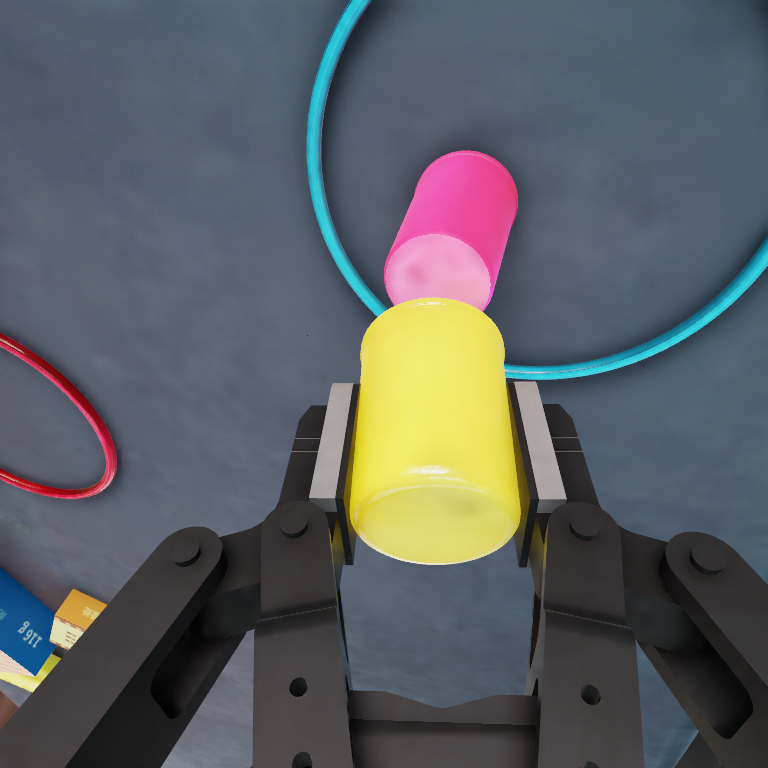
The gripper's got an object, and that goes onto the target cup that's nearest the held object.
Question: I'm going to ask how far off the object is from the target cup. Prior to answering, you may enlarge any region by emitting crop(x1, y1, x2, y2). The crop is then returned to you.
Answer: crop(180, 90, 640, 550)
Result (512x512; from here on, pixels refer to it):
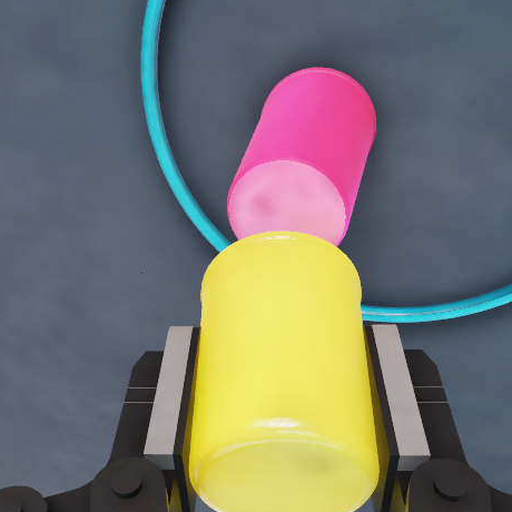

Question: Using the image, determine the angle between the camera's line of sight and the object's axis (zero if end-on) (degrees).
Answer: 42

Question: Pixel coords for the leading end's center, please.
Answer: x=280, y=294

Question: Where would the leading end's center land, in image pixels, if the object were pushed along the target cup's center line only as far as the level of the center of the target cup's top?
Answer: x=284, y=279

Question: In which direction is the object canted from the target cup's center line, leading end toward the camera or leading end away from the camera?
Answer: toward

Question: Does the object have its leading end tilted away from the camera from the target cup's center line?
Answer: no

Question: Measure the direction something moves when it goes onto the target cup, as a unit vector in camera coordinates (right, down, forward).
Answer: [0.24, -0.62, 0.75]

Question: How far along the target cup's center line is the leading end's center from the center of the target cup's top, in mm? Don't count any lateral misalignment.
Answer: 6.3 mm

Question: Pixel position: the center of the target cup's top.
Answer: x=285, y=217

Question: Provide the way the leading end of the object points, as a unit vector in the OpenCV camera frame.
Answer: [0.05, -0.71, 0.70]

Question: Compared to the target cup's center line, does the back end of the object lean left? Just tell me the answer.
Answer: no

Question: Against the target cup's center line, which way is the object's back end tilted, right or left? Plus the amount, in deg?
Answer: 12° right

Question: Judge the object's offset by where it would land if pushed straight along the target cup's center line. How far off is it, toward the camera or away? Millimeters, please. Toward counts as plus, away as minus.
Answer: -16.4 mm

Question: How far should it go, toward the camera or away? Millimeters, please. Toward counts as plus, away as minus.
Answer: +16.4 mm
